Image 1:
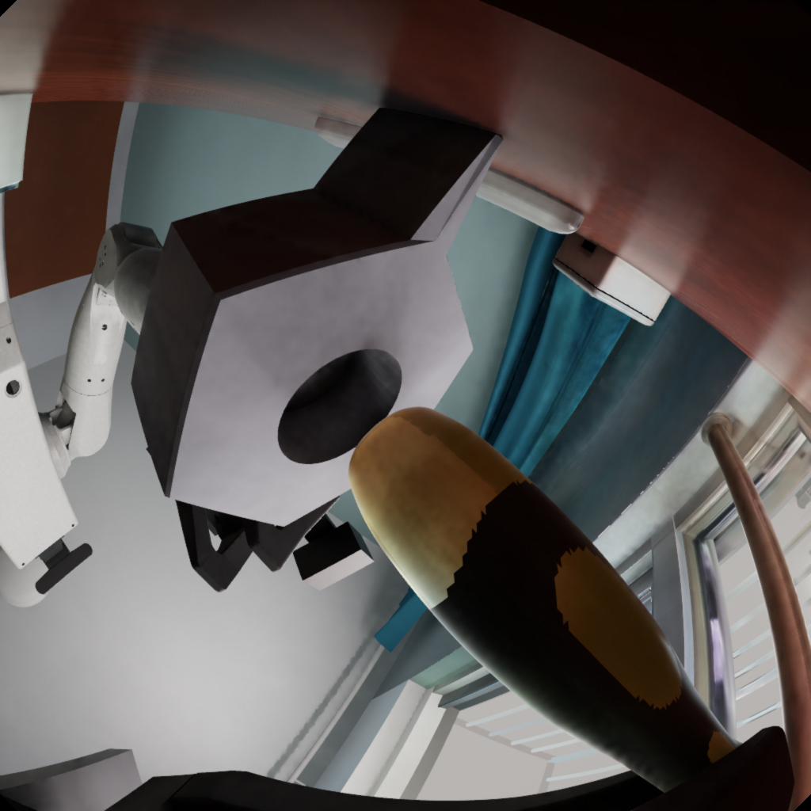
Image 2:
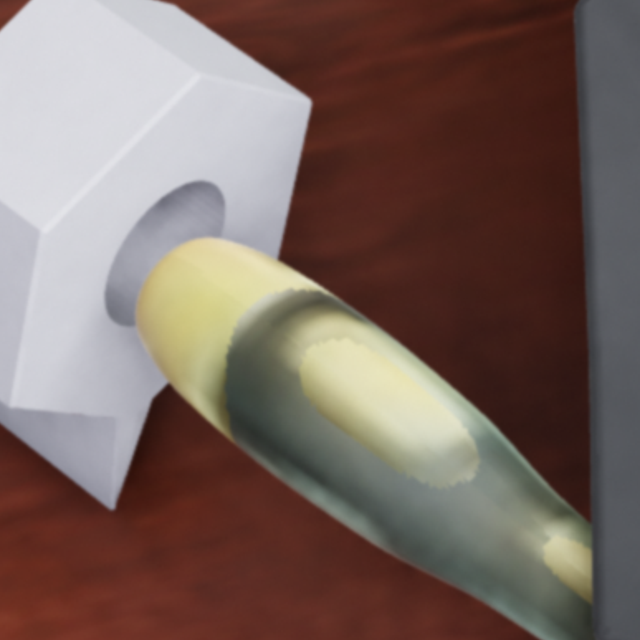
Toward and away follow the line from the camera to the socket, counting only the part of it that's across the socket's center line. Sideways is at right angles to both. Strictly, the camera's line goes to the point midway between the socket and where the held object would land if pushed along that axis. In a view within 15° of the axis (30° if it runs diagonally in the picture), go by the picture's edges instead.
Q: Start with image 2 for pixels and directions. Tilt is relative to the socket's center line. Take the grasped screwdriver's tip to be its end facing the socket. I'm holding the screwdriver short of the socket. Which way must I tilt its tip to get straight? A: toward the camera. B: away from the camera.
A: A

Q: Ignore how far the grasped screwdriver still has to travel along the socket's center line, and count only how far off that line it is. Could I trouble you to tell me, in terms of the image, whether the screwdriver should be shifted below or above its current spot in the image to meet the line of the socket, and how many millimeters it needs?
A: Above, 2 mm

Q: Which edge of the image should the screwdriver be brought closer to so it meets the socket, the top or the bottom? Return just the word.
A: top

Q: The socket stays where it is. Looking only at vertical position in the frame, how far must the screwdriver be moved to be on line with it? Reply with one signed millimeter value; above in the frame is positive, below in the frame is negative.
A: +2 mm

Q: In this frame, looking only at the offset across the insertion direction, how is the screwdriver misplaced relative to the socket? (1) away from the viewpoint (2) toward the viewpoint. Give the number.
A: 2
